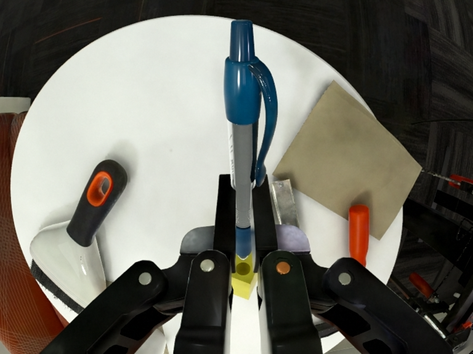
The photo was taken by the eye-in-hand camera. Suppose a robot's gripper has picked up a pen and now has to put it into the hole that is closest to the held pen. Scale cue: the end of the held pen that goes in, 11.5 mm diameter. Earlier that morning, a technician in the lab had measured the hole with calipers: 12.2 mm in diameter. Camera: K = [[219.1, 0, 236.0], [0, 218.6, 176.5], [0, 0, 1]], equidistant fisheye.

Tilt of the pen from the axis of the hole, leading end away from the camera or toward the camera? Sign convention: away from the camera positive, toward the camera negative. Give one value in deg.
7
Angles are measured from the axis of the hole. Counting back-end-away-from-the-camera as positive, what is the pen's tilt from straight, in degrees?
-7 degrees
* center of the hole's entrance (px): (243, 268)
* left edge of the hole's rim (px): (235, 268)
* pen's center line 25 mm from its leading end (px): (243, 243)
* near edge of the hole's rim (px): (242, 275)
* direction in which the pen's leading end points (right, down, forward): [0.02, 0.66, 0.75]
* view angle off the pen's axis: 21°
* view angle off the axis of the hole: 25°
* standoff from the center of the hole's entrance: 26.1 mm
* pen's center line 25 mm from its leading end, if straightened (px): (243, 238)
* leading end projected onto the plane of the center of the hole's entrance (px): (242, 271)
